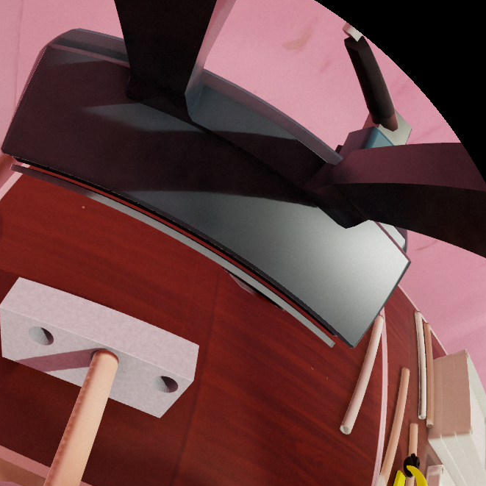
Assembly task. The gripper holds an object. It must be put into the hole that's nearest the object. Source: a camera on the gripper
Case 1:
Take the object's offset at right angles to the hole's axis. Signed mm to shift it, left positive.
2 mm
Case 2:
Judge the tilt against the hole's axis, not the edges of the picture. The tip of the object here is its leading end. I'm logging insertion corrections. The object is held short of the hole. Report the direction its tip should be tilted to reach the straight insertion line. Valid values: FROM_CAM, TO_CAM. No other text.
TO_CAM
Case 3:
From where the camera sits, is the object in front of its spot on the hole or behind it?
in front
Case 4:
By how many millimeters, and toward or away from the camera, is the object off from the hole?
5 mm toward the camera.
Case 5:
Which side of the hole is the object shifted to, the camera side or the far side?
The camera side, 5 mm.
